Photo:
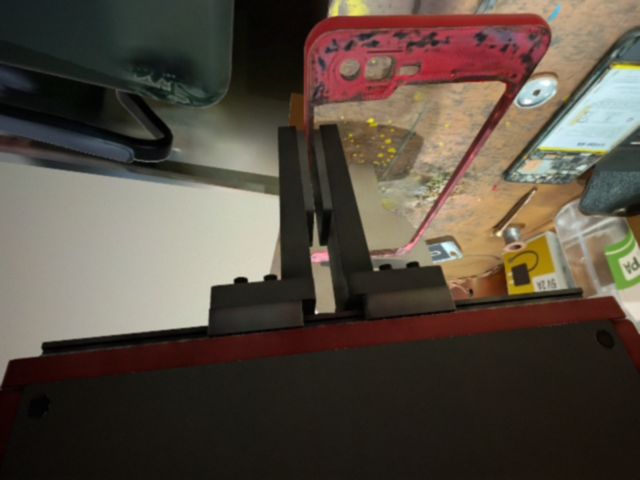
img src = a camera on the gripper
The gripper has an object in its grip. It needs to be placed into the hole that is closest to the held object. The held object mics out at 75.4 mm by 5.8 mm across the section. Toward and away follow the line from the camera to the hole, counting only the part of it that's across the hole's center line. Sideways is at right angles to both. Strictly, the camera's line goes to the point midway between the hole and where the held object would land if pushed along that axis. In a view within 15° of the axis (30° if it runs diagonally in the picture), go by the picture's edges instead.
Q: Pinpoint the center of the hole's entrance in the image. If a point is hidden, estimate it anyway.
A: [365, 263]

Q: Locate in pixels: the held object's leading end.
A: [356, 256]

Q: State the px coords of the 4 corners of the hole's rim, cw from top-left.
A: [320, 256], [409, 259], [410, 269], [320, 266]

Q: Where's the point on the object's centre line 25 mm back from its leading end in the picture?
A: [362, 239]

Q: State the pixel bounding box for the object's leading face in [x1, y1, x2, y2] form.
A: [309, 248, 403, 264]

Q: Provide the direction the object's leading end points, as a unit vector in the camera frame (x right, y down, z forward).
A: [-0.05, 0.47, 0.88]

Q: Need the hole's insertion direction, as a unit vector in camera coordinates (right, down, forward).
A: [-0.04, 0.43, 0.90]

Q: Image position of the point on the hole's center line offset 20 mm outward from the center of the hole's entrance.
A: [369, 253]

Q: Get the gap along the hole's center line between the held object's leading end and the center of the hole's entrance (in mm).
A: 52

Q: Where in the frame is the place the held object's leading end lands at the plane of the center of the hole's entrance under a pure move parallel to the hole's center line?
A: [348, 279]

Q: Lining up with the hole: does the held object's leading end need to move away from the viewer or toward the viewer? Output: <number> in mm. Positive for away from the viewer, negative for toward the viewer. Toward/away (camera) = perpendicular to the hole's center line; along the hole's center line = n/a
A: 20

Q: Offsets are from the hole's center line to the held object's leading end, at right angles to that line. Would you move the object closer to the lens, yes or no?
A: No

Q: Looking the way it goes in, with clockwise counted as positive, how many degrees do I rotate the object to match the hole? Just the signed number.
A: +8

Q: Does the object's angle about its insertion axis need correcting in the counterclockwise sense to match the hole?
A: No.

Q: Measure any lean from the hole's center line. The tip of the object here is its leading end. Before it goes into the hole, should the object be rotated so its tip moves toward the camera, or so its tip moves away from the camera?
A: It should be rotated so its tip moves away from the camera.

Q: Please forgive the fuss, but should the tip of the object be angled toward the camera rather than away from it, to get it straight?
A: No
